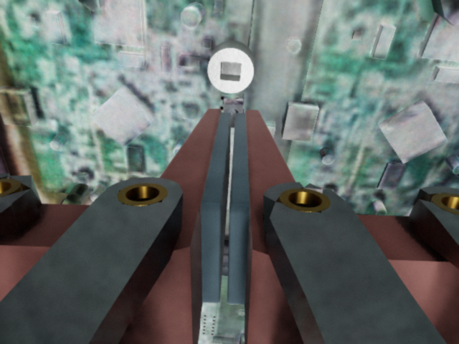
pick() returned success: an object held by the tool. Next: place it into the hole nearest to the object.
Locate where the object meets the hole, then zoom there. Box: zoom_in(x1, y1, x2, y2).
zoom_in(180, 40, 280, 140)
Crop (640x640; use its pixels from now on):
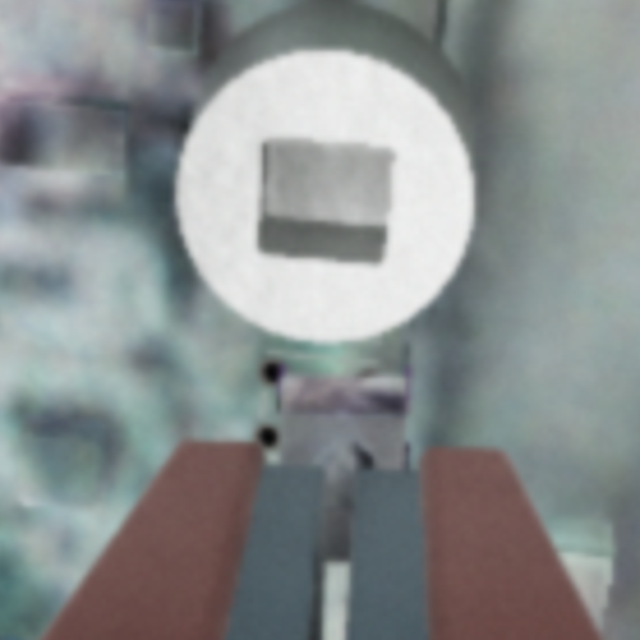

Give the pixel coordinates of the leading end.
(345, 410)

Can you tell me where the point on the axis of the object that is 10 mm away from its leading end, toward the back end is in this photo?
(339, 529)

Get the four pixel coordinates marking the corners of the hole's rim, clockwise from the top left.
(263, 135), (395, 147), (384, 266), (256, 254)

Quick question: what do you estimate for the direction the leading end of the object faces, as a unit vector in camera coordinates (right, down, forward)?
[0.04, -0.70, 0.72]

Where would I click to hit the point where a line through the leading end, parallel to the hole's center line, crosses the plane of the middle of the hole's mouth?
(361, 260)

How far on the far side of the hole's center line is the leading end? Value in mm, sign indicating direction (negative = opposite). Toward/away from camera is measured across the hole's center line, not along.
3.1

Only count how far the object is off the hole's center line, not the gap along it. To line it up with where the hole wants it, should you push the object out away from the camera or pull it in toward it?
Pull in

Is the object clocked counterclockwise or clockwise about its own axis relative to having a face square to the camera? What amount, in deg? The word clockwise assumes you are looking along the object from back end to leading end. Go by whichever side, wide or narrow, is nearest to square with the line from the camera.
counterclockwise, 2.1°

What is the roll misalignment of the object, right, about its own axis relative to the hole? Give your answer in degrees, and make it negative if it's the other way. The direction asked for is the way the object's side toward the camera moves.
-3.8

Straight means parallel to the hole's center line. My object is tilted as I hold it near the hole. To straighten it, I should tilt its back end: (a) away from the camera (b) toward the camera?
b

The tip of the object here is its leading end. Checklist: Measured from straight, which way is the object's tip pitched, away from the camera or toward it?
The tip is pitched 8.5° toward the camera.

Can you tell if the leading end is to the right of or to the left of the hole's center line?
right
